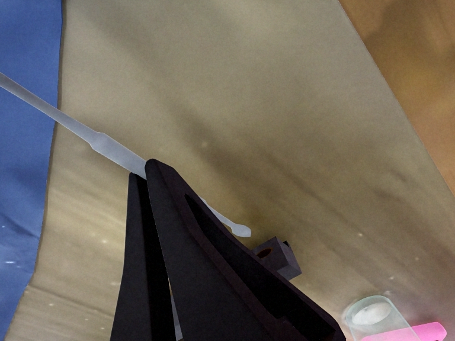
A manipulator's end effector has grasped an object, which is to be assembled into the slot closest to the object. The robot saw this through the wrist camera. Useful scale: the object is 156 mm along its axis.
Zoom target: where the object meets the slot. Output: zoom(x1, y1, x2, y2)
zoom(210, 190, 310, 290)
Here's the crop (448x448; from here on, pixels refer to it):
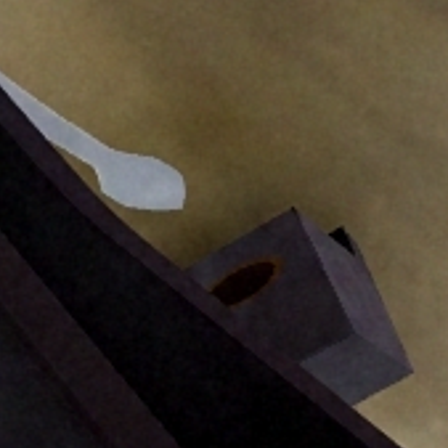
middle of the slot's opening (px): [240, 285]
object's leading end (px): [180, 207]
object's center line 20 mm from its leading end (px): [105, 159]
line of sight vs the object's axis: 27.8°
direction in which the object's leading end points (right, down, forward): [0.45, 0.41, 0.80]
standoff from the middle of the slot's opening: 7.7 mm
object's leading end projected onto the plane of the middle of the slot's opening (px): [206, 224]

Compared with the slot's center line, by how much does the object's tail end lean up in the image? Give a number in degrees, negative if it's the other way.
-0.9

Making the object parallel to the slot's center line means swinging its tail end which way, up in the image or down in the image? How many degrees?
0.9° up

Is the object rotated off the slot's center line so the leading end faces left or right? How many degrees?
0.2° right

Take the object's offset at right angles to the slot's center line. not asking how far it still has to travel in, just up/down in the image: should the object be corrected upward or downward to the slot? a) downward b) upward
a

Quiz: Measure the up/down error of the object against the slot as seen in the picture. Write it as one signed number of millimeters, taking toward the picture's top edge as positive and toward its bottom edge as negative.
+7.8 mm
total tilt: 1.0°
